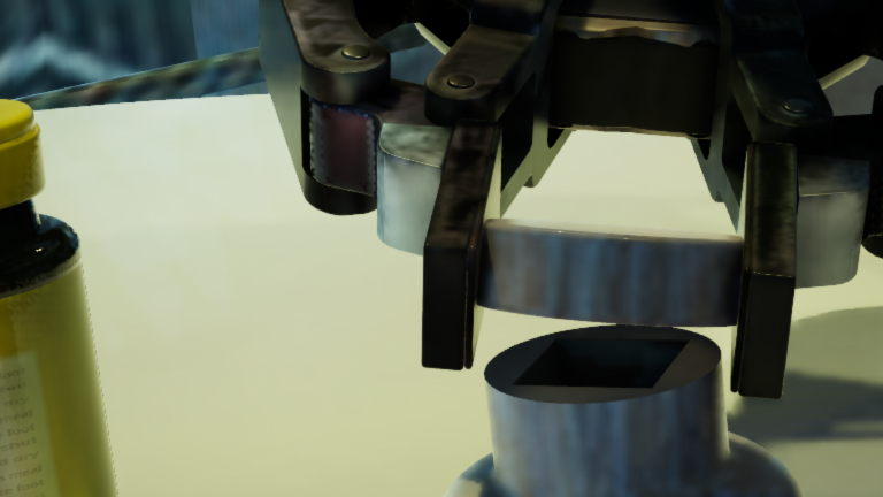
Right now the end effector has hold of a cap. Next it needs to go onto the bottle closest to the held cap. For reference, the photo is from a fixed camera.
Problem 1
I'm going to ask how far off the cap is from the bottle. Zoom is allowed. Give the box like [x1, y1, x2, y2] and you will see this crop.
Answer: [360, 7, 850, 497]
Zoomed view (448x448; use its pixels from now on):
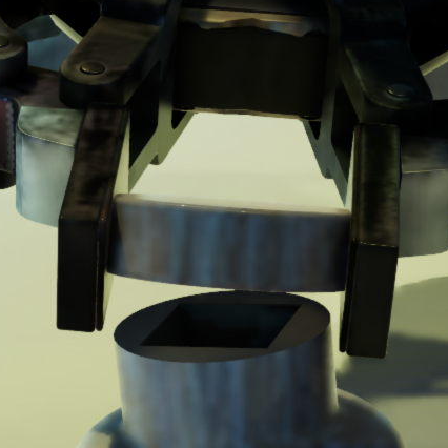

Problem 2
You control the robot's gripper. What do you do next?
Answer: Swing the cap's tail end 9° left and 13° towards the camera, pivoting on its lower end. Shift the cap 1.6 mm left. Then slide it straight on.
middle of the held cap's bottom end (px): [227, 279]
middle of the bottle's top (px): [221, 324]
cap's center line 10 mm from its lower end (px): [232, 216]
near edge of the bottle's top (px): [224, 361]
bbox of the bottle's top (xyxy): [114, 290, 331, 362]
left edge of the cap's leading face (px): [102, 270]
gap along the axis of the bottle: 7.5 mm
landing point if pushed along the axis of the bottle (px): [231, 324]
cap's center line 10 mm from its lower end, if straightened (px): [222, 219]
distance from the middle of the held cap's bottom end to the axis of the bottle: 1.7 mm
